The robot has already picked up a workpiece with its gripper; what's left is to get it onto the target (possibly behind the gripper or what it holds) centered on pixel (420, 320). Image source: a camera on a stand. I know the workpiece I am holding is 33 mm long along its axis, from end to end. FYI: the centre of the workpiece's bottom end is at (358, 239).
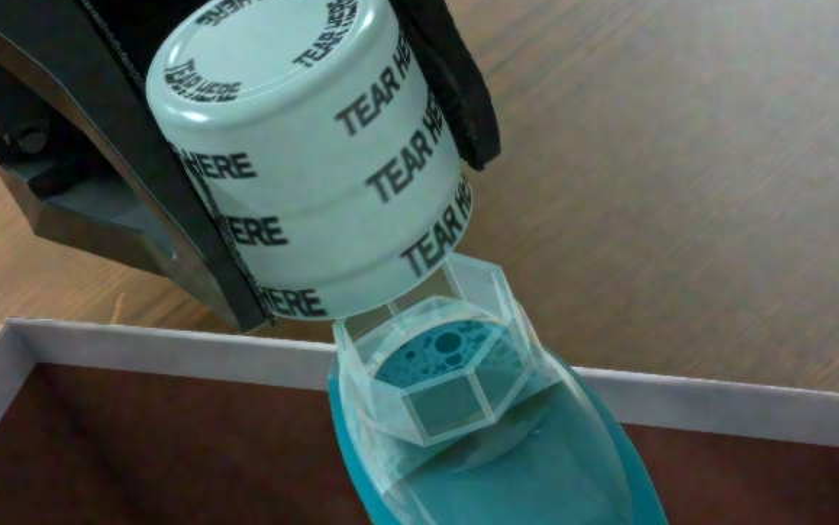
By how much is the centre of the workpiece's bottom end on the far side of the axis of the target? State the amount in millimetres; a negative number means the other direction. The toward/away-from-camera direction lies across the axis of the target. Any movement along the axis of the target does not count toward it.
-3.5
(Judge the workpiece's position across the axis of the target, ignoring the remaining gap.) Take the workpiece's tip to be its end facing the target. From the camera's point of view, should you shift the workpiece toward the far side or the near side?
The far side
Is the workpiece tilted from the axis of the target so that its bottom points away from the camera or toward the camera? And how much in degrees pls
Toward, 6°
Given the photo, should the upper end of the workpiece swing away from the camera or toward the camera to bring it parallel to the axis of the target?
Toward
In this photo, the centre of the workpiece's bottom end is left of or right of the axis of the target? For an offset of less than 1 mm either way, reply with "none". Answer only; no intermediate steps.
Left
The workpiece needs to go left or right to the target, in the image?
Right
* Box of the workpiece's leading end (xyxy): [244, 158, 475, 326]
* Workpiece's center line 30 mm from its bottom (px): (268, 53)
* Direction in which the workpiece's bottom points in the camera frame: [0.36, 0.71, 0.60]
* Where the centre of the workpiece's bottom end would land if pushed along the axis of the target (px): (409, 345)
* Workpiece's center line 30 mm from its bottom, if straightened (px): (274, 66)
